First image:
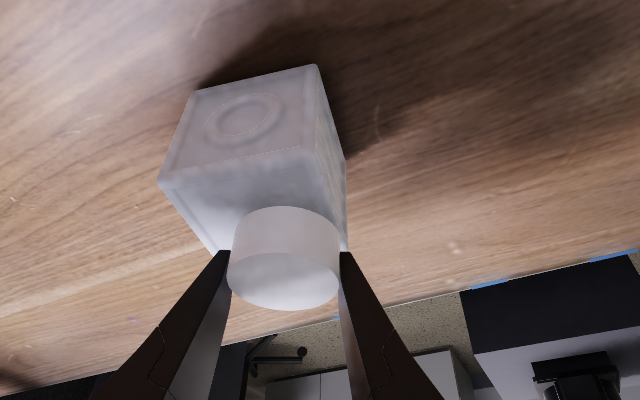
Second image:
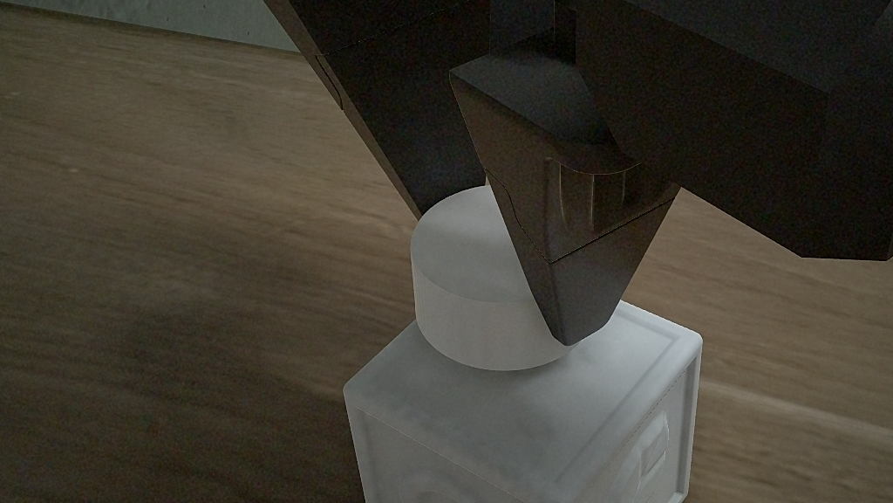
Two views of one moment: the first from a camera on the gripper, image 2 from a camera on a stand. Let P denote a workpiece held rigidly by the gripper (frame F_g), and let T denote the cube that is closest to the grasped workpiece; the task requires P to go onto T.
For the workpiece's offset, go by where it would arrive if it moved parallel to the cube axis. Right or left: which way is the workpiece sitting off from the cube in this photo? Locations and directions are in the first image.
right

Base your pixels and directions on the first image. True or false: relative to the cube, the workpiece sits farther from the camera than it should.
True

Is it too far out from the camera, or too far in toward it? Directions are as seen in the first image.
Too far out from the camera, 2.2 mm.
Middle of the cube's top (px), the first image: [259, 220]
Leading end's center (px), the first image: [287, 239]
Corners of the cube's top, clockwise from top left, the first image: [152, 180], [313, 150], [349, 253], [221, 270]
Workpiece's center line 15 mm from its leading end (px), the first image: [283, 277]
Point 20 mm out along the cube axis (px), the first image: [252, 268]
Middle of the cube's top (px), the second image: [523, 360]
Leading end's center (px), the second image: [505, 306]
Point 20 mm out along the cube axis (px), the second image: [519, 285]
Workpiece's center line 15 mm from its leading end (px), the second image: [503, 250]
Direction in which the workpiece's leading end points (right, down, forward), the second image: [0.05, 0.76, 0.64]
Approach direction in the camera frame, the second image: [0.08, 0.76, 0.64]
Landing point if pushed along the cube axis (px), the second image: [506, 325]
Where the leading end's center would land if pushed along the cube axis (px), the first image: [288, 227]

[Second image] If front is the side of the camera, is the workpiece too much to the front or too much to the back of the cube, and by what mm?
Too much to the back, 10.2 mm.

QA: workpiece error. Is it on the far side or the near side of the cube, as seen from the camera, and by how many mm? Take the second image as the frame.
Far side, 10.2 mm
